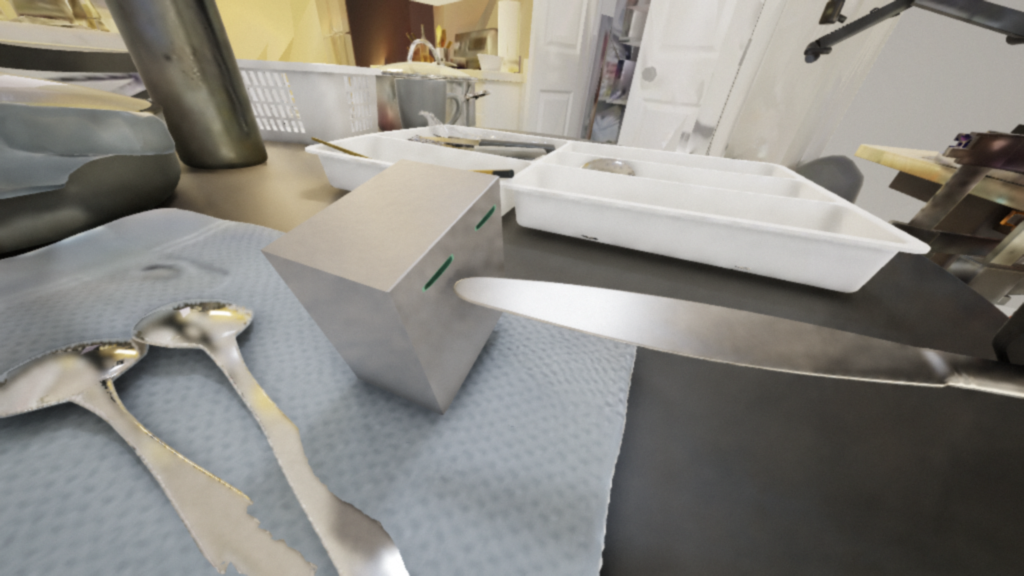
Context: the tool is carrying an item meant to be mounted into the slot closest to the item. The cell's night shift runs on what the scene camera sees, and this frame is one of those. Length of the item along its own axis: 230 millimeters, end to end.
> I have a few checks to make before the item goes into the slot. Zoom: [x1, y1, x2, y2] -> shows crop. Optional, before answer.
[410, 190, 650, 430]
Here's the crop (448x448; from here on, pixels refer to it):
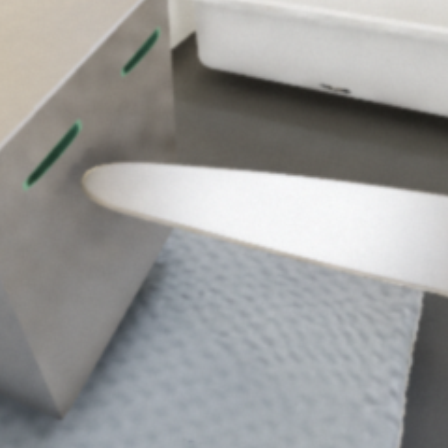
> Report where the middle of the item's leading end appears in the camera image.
(82, 179)
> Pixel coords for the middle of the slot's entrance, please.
(54, 155)
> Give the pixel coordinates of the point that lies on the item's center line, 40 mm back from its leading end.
(361, 227)
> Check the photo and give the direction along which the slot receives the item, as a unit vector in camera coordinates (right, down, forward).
[-0.92, -0.26, 0.29]
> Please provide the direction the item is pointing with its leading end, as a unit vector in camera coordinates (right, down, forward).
[-0.98, -0.17, 0.11]
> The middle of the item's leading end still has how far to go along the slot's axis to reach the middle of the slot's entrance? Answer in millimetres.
2.6 mm
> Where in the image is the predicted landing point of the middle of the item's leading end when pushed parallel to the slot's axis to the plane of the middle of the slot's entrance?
(66, 174)
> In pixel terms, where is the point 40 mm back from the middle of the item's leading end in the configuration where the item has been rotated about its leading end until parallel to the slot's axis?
(358, 262)
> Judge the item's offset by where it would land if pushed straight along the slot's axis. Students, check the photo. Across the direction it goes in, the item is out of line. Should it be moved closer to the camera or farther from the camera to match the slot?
Closer
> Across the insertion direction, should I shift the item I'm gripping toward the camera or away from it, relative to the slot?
I should shift it toward the camera.
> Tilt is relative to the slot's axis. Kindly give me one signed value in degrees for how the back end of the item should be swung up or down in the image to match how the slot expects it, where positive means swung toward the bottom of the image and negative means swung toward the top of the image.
+6.5°
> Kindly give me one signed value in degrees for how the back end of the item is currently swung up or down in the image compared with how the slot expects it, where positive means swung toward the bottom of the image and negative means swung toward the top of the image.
-6.5°
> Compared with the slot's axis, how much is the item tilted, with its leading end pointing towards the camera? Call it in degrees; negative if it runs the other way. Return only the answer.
10.0
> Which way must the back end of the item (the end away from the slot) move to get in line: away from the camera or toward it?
Toward it
